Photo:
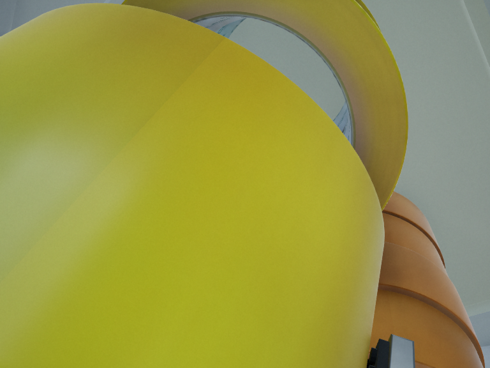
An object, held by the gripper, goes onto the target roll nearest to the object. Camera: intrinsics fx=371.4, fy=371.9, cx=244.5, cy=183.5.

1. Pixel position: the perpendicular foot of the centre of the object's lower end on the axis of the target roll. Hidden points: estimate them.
(205, 173)

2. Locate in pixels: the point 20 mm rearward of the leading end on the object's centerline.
(143, 259)

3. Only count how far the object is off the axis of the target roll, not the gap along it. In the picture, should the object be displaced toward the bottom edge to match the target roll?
No

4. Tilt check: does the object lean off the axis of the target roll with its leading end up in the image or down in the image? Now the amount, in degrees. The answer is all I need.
up, 21°

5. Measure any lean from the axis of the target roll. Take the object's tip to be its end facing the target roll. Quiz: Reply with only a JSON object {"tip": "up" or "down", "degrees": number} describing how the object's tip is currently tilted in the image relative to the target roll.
{"tip": "up", "degrees": 21}

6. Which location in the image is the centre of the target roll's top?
(232, 141)

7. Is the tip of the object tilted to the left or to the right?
The tip is tilted to the right.

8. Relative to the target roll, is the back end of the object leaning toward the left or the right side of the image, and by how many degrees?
Toward the left side, 9 degrees

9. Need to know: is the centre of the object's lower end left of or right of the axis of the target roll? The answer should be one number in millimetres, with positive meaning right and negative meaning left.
-10

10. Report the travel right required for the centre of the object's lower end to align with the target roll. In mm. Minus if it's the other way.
10

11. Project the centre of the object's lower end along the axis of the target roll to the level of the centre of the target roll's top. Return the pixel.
(208, 171)

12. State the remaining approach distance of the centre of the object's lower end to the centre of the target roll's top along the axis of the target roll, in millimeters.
31 mm

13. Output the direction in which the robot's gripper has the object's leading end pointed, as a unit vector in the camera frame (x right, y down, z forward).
[0.36, -0.68, 0.64]
